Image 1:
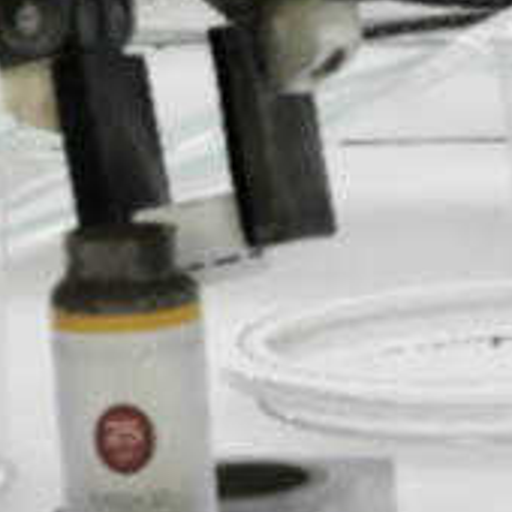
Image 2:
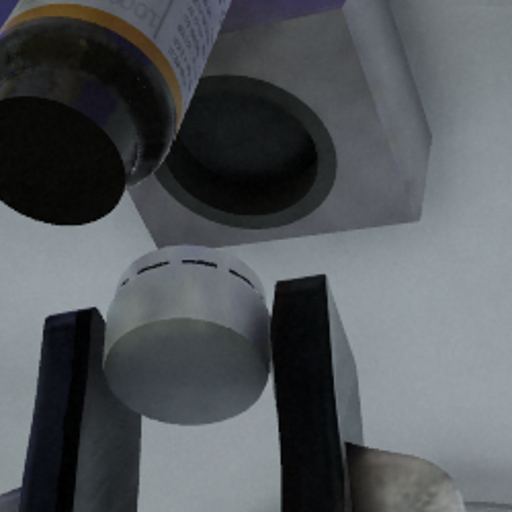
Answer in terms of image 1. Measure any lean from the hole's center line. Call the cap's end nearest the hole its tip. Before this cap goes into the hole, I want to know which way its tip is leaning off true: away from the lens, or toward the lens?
Toward the lens
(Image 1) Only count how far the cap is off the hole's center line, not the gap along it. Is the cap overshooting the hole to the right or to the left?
left
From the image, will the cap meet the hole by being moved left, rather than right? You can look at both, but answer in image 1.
No
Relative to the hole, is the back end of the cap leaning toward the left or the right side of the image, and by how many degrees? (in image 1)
Toward the left side, 8 degrees
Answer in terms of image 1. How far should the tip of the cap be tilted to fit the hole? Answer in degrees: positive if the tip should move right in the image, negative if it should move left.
-8°
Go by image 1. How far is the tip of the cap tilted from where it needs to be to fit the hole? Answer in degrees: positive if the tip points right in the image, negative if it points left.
+8°
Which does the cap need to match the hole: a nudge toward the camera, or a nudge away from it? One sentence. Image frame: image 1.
It needs a nudge away from the camera.
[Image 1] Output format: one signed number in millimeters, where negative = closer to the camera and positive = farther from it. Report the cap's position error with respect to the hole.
-1.6
